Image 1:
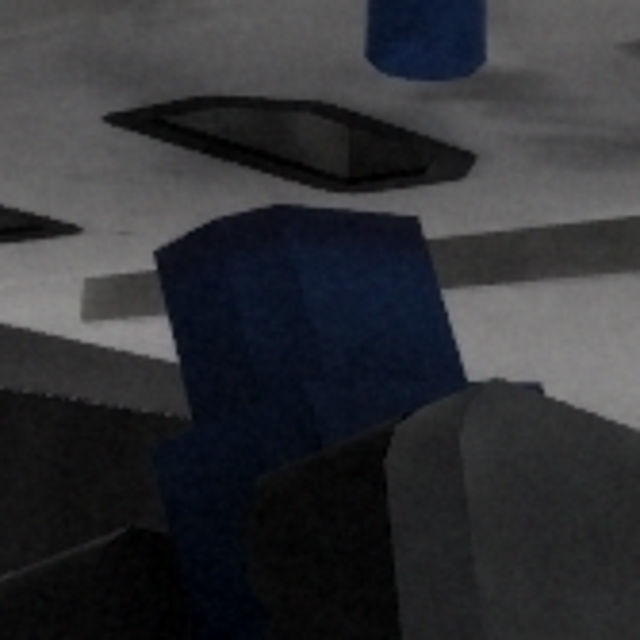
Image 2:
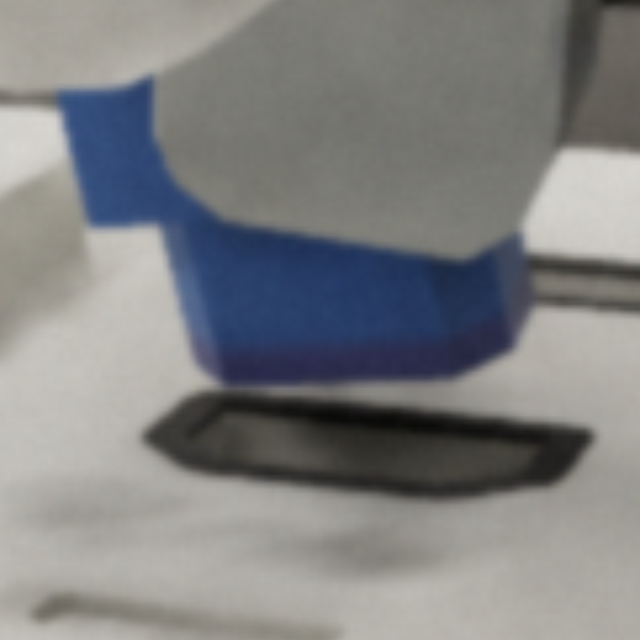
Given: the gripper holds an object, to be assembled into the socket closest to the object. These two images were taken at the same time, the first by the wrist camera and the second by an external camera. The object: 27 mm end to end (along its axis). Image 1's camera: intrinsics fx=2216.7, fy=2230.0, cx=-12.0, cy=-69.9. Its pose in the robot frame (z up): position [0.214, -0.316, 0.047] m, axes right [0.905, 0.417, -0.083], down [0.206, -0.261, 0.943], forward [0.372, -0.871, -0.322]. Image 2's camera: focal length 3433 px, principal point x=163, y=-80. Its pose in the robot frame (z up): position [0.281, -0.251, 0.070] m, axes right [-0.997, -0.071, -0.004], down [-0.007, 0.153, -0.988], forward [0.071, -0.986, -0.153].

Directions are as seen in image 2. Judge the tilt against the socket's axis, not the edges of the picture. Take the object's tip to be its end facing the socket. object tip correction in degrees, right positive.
-12.1
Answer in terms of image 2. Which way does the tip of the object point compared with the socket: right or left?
Right
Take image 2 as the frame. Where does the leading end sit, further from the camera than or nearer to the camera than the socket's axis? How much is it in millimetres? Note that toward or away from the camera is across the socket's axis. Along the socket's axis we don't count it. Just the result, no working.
Further, 0.5 mm
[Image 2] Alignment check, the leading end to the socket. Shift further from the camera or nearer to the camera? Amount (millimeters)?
Nearer, 0.5 mm
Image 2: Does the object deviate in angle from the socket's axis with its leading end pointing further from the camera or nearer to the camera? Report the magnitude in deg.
Further, 12.4°
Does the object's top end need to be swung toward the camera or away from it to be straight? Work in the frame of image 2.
The top end needs to be swung away from the camera.
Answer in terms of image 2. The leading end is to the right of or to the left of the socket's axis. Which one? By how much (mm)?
Left, 0.1 mm
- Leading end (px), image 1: x=301, y=233
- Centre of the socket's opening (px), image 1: x=308, y=145
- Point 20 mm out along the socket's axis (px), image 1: x=295, y=488
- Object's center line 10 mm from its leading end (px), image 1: x=345, y=398
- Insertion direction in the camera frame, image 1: [0.08, -0.94, 0.32]
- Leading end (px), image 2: x=358, y=345
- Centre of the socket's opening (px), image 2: x=359, y=445
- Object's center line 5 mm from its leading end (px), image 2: x=339, y=262
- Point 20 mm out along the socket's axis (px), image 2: x=361, y=73
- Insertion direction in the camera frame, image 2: [0.00, 0.99, 0.15]
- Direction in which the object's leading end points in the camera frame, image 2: [0.23, 0.91, 0.34]
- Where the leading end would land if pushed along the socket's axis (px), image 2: x=358, y=442
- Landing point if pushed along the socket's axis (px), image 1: x=304, y=146
